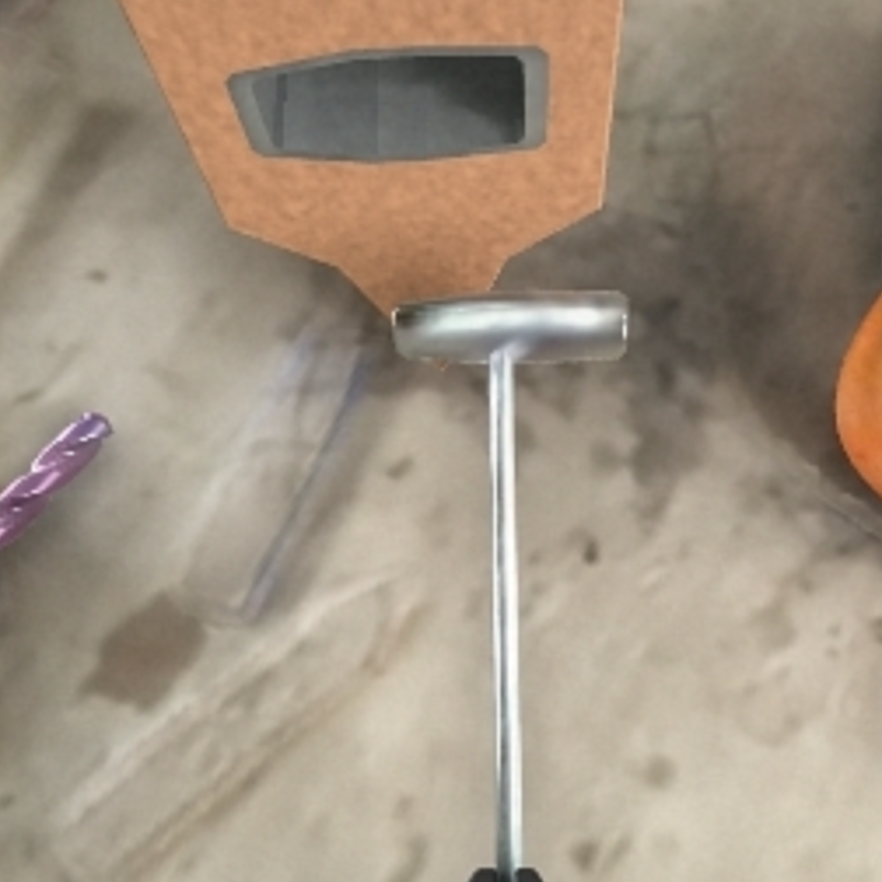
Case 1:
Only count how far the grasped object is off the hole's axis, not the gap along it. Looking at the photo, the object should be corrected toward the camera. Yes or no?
Yes
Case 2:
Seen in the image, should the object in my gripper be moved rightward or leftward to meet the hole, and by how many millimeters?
Leftward, 19 mm
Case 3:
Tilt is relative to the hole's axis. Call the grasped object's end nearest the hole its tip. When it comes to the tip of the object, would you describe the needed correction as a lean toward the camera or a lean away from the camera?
Away
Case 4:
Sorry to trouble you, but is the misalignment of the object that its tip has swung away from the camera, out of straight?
No
